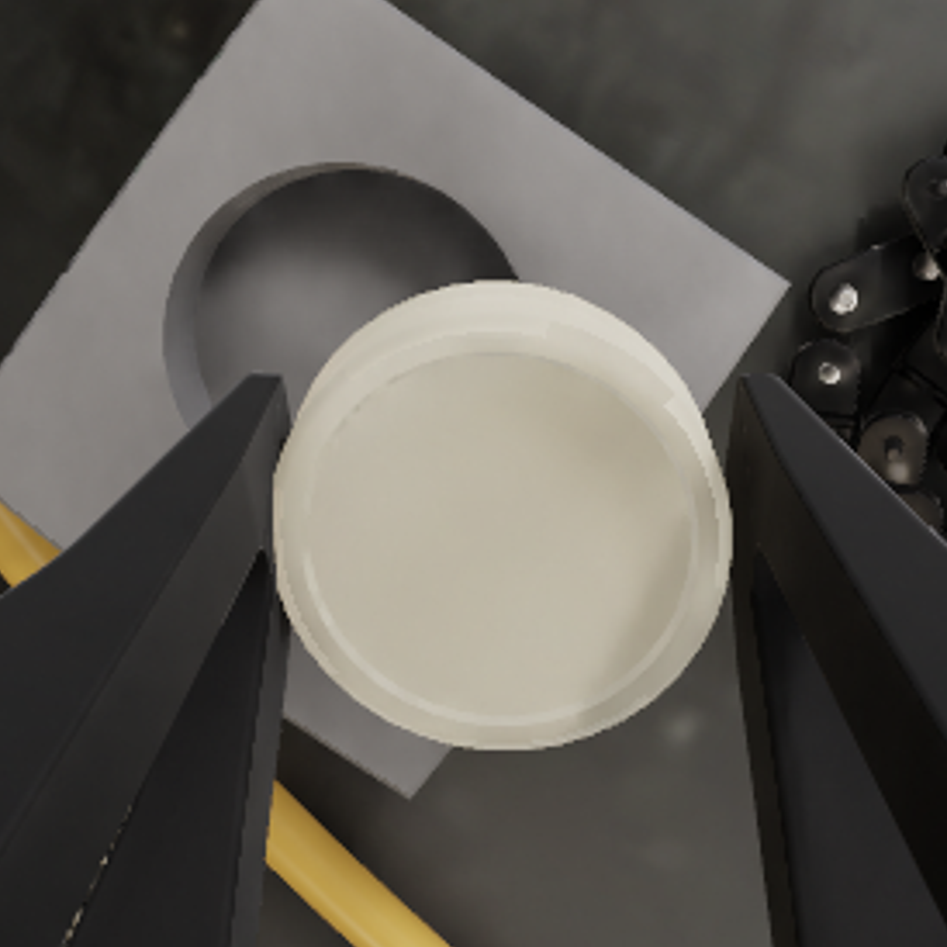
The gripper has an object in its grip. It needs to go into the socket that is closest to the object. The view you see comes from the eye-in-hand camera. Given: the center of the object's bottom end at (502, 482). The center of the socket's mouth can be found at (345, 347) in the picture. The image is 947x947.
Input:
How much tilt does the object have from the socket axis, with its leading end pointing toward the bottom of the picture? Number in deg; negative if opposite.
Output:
-1
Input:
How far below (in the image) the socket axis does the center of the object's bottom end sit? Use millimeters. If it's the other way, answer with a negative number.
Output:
10.9
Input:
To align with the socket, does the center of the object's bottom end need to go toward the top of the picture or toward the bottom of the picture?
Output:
up
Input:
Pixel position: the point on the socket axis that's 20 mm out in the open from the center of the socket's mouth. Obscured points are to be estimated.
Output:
(319, 362)
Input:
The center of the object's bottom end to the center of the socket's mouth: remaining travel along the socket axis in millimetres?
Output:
Hard to tell from nearly end-on: roughly 25 to 41 mm. A look from the side would help.
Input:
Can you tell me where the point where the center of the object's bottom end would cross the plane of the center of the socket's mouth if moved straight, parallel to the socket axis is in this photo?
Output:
(505, 441)
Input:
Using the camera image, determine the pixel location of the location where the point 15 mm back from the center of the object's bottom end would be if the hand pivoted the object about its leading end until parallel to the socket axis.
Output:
(500, 514)
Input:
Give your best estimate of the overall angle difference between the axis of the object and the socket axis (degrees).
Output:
1
